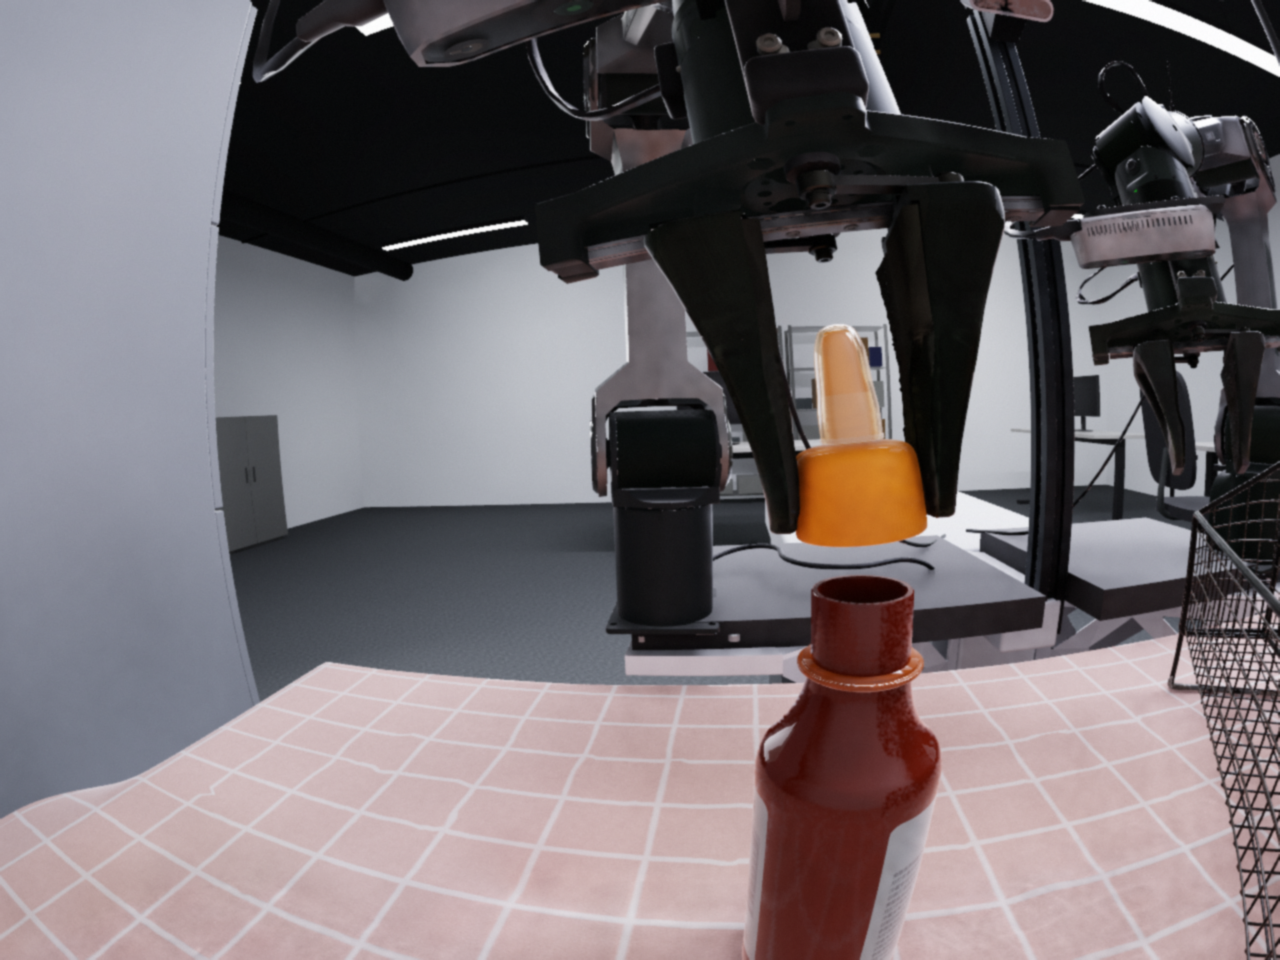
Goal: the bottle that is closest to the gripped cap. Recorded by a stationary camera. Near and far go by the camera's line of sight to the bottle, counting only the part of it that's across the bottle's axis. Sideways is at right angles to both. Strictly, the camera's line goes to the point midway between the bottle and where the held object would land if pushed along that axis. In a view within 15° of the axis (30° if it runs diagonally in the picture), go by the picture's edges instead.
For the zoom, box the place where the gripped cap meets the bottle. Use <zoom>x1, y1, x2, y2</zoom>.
<zoom>600, 240, 1080, 720</zoom>
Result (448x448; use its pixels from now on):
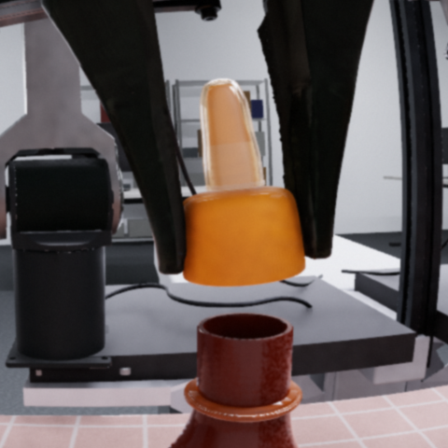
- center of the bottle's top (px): (245, 325)
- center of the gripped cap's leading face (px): (244, 272)
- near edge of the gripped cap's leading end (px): (244, 286)
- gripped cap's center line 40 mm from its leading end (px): (228, 116)
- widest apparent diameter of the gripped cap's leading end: 123 px
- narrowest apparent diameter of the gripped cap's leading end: 25 px

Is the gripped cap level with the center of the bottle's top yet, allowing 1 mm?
no
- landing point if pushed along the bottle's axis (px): (243, 319)
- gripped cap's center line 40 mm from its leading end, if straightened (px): (241, 115)

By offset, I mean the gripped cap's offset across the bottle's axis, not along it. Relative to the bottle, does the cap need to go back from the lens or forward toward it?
Forward toward the lens, 5.3 mm.

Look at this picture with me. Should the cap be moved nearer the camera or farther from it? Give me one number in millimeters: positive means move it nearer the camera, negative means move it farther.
+5.3 mm

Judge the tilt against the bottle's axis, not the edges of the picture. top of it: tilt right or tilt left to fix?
right
